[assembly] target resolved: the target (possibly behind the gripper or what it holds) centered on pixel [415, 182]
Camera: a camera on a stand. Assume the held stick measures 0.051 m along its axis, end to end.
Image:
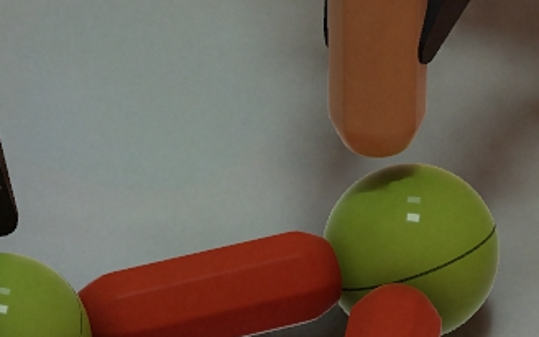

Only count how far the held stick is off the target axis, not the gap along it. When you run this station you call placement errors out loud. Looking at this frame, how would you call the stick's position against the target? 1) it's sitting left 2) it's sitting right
1

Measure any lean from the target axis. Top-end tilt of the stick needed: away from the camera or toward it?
The top end needs tilting 6° toward the camera.

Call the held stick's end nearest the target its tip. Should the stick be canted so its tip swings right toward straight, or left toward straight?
Left

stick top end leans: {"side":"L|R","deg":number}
{"side":"L","deg":3}

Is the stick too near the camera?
No
